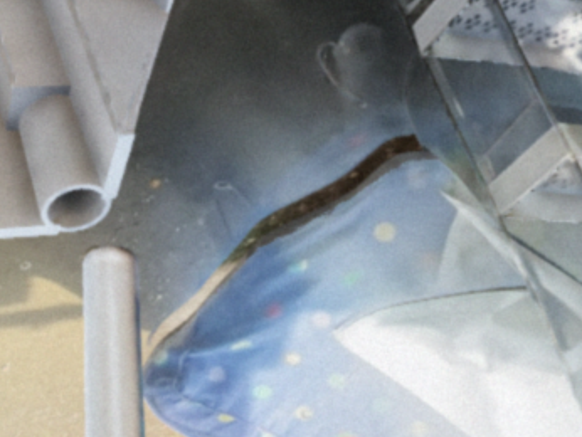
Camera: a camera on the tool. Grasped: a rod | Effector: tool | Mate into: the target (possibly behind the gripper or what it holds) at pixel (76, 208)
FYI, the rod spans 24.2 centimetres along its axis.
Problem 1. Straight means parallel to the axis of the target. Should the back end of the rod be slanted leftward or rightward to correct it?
It should be slanted rightward.
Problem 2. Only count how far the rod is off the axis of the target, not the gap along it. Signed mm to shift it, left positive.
4.8 mm
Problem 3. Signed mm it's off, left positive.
-4.8 mm
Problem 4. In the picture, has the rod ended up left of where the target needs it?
No
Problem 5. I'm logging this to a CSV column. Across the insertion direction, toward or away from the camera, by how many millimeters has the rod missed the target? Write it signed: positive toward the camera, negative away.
-13.1
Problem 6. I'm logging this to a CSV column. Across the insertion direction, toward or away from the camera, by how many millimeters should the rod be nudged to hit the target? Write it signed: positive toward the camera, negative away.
13.1
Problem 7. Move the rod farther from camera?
No
